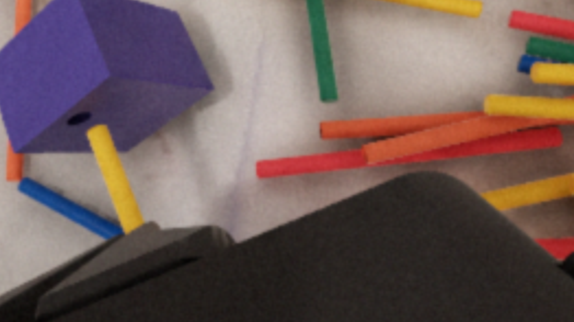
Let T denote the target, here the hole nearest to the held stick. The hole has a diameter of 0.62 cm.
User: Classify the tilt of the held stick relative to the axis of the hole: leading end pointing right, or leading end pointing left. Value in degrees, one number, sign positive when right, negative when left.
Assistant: 0
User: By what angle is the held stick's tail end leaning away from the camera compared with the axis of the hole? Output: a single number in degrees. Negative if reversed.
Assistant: +4
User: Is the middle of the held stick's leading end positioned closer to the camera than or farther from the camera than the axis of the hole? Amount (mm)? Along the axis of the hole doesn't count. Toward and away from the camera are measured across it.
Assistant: 1.9 mm closer
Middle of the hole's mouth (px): (79, 118)
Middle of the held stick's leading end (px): (96, 128)
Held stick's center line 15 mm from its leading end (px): (119, 189)
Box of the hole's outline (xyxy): [67, 111, 91, 125]
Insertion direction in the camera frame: [-0.38, -0.84, 0.39]
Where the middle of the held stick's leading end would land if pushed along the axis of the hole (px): (89, 111)
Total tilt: 4°
